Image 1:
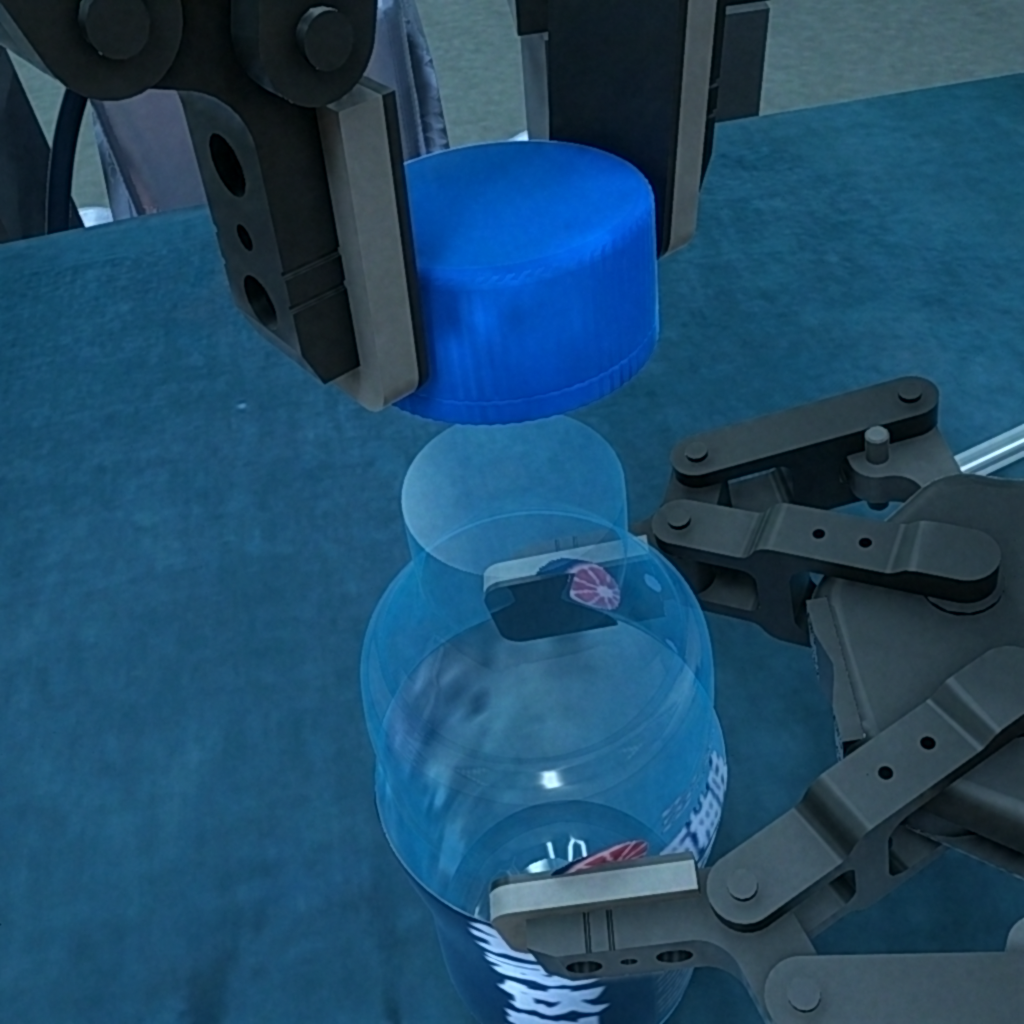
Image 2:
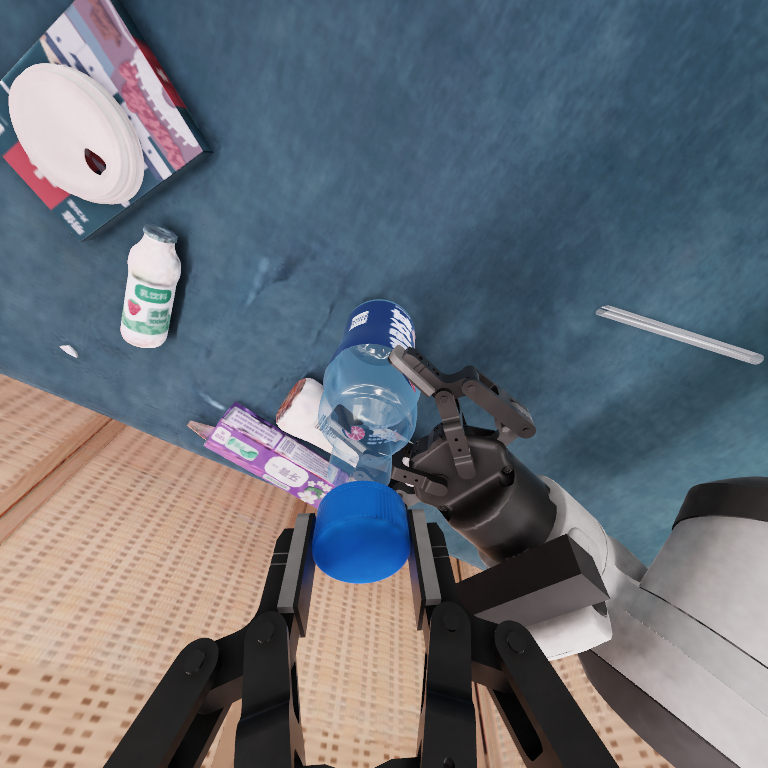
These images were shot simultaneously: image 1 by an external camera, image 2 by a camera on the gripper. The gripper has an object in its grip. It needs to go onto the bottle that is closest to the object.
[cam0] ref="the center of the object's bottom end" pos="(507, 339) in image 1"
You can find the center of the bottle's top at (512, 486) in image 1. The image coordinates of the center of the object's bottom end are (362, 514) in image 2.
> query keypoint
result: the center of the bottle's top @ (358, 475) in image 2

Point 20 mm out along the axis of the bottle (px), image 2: (354, 509)
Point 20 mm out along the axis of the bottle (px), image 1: (500, 389)

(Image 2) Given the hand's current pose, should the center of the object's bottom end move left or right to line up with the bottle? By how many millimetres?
Left, 3.9 mm
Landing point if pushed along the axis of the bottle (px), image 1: (520, 461)
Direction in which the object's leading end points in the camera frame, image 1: [0.11, 0.77, 0.63]

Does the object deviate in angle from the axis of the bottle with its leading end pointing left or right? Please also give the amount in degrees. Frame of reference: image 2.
Left, 4°

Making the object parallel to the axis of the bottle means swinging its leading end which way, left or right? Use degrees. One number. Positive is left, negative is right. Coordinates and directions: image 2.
-4

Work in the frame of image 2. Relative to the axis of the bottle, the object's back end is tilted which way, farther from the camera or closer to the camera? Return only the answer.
Closer

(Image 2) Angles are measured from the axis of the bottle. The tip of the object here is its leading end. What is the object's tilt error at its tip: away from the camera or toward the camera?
The tip is off by 9° away from the camera.
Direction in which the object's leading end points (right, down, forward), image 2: [-0.05, -0.43, 0.90]
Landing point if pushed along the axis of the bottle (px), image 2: (366, 472)
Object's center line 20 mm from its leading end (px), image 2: (361, 553)

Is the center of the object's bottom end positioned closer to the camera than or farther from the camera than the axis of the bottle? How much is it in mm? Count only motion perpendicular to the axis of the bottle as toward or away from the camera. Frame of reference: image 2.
Closer, 3.3 mm
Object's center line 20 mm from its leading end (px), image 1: (490, 199)
